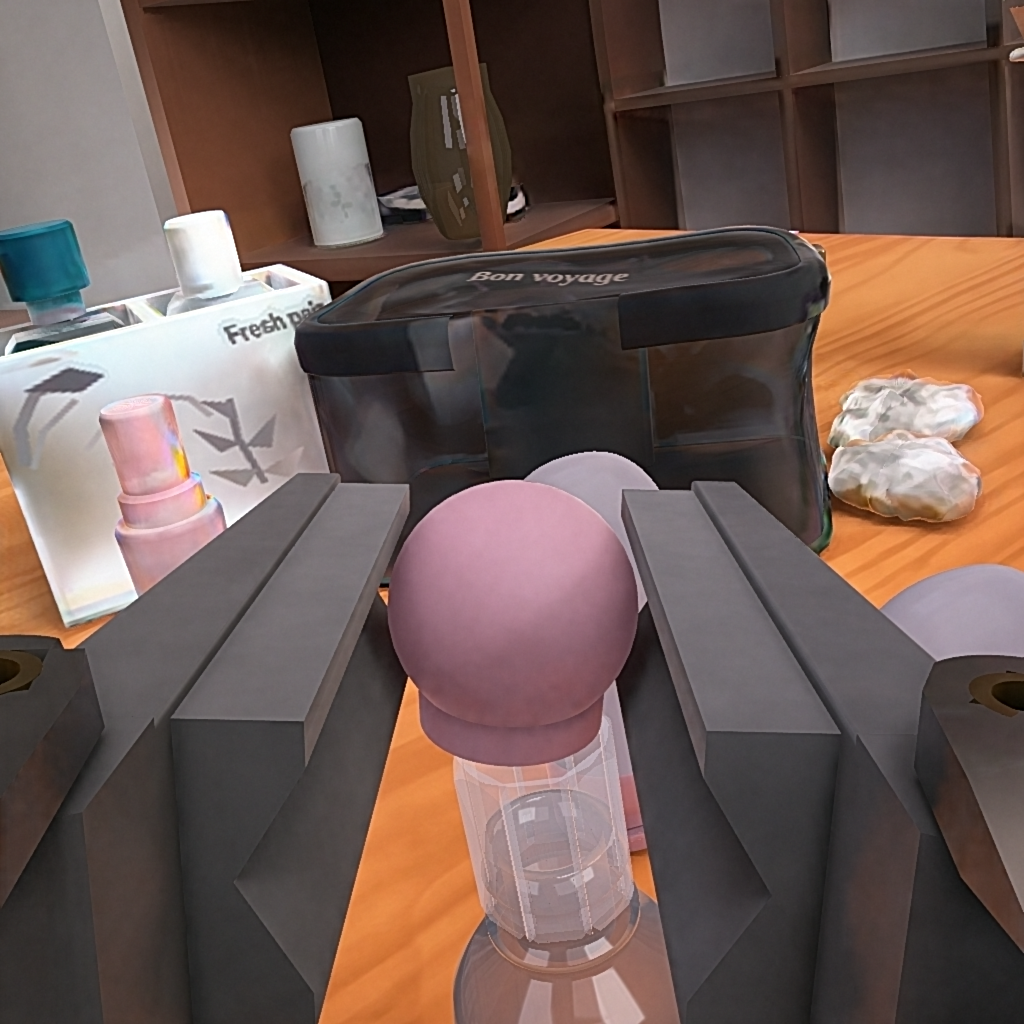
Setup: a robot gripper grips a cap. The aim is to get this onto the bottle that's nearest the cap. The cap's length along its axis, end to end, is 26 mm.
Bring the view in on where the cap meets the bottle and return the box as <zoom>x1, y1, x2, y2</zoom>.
<zoom>300, 380, 800, 880</zoom>
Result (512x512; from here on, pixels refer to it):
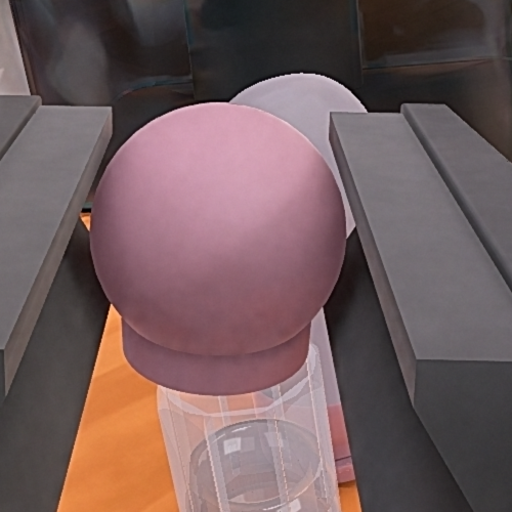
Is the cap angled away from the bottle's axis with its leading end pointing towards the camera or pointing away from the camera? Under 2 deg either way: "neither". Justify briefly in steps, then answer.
If it were straight, the cap would be seen about 56° from end-on
It's seen about 59° from end-on
Its rear end leans 59 - 56 = 3° away from the camera, so its leading end points towards the camera
Answer: towards
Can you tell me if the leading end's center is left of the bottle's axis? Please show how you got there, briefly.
Leading end at (215, 344), bottle at (237, 366)
Gap along the axis ≈ 4.8 mm
Pushed straight on, it lands at (222, 383)
Its miss has a component of 17.3 px left
Scale that way ≈ 9.42 px/mm
Offset = 17.3 / 9.42 = 1.8 mm
Answer: yes
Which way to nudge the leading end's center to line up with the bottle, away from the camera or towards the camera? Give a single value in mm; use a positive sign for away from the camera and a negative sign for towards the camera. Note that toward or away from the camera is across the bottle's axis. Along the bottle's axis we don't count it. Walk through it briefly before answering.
Leading end at (215, 344), bottle at (237, 366)
Gap along the axis ≈ 4.8 mm
Pushed straight on, it lands at (222, 383)
Its miss has a component of 13.5 px towards the camera
Scale that way ≈ 5.59 px/mm
Offset = 13.5 / 5.59 = 2.4 mm
Answer: 2.4
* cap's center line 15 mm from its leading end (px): (218, 212)
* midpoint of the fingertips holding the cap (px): (218, 209)
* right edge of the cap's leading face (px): (307, 342)
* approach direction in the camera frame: [0.15, 0.91, 0.39]
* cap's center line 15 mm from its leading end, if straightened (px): (191, 217)
